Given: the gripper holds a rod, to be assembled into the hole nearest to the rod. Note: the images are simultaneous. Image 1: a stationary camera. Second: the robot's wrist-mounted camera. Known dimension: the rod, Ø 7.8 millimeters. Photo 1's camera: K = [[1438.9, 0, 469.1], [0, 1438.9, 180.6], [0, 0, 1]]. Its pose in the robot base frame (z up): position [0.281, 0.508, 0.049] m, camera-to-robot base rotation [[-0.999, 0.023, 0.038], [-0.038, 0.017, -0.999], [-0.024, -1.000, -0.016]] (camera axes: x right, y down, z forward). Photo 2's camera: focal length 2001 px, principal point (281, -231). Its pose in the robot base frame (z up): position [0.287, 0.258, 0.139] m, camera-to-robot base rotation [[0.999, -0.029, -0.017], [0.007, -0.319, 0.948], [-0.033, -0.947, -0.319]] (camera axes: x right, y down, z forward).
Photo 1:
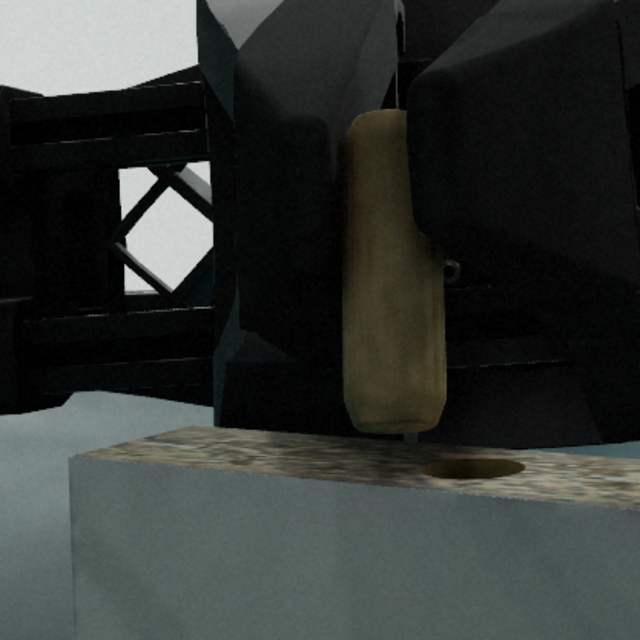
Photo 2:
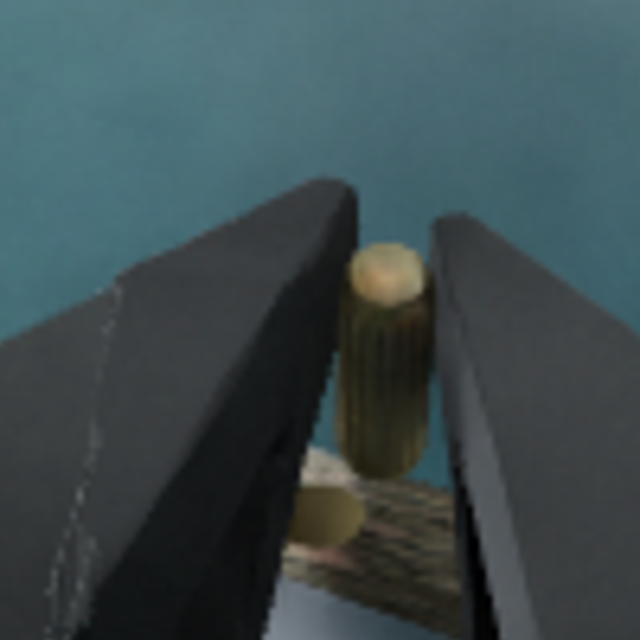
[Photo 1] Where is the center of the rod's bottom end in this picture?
(395, 429)
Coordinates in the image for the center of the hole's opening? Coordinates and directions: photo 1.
(473, 469)
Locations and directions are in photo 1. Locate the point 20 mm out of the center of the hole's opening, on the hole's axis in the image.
(466, 209)
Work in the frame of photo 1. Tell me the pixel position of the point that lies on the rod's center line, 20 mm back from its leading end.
(390, 176)
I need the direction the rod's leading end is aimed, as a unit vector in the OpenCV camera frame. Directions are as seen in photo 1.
[0.04, 0.94, -0.33]
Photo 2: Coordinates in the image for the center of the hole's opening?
(316, 515)
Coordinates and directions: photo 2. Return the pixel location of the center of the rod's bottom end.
(380, 452)
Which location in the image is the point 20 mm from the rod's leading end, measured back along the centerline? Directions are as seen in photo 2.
(386, 308)
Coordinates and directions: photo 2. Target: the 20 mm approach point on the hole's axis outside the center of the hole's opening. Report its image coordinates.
(309, 311)
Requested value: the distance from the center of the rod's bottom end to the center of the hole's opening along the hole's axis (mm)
3.8 mm
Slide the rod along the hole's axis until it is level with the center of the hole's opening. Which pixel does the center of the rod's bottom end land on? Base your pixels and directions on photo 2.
(381, 489)
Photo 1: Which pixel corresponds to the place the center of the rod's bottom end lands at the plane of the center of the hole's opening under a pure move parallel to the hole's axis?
(397, 479)
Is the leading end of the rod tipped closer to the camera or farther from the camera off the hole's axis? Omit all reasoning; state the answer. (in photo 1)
closer
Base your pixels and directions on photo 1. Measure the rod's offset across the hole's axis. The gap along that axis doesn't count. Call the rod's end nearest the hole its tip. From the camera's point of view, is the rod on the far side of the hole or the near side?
The near side
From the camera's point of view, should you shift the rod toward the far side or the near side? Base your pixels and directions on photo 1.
The far side
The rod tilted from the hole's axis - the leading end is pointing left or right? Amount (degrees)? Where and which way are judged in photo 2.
left, 2°
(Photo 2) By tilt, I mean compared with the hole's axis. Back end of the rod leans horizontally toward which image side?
Right
